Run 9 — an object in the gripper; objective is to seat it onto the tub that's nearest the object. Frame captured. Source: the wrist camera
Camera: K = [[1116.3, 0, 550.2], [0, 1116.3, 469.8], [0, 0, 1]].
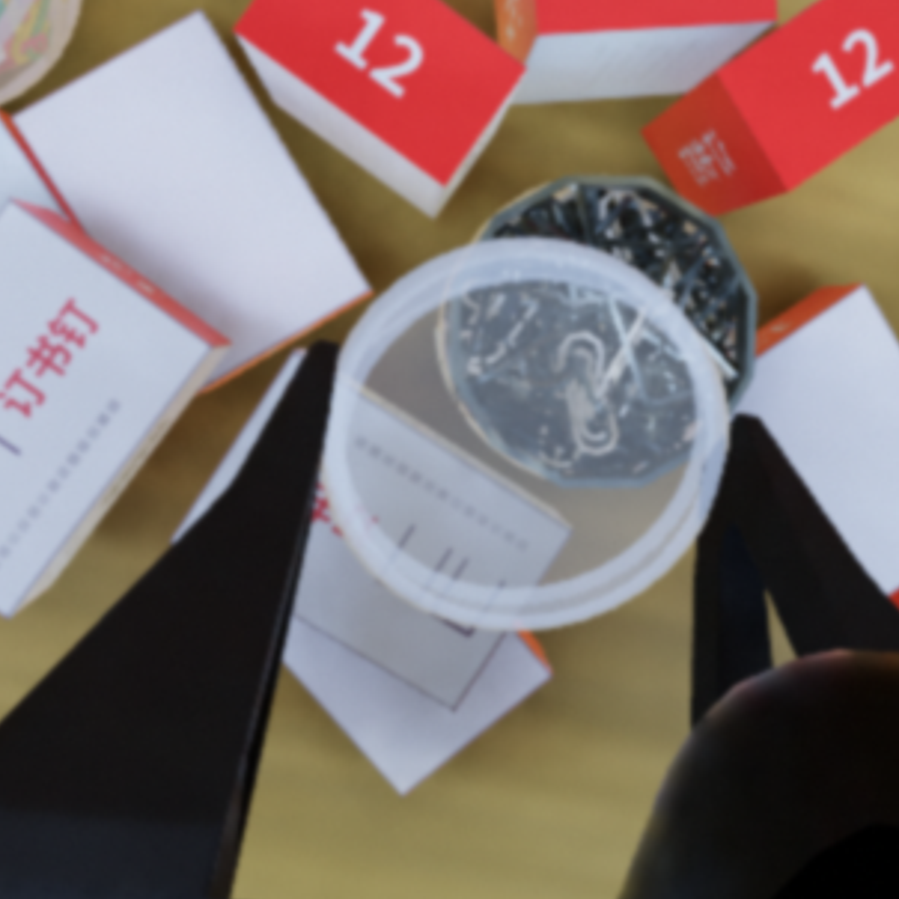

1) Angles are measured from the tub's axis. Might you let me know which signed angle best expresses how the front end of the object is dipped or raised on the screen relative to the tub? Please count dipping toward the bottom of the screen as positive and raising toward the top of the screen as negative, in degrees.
-16.2°
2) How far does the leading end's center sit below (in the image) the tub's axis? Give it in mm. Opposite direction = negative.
13.7
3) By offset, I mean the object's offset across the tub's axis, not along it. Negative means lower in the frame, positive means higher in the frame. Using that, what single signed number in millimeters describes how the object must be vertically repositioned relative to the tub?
+13.7 mm
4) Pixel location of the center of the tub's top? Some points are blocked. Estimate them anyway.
(606, 334)
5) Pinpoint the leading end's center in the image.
(523, 433)
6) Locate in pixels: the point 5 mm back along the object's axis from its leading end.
(527, 447)
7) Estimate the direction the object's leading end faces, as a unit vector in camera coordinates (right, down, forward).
[-0.13, -0.40, 0.91]
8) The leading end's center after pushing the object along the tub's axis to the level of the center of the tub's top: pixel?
(512, 423)
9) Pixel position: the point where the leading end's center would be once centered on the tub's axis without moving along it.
(626, 335)
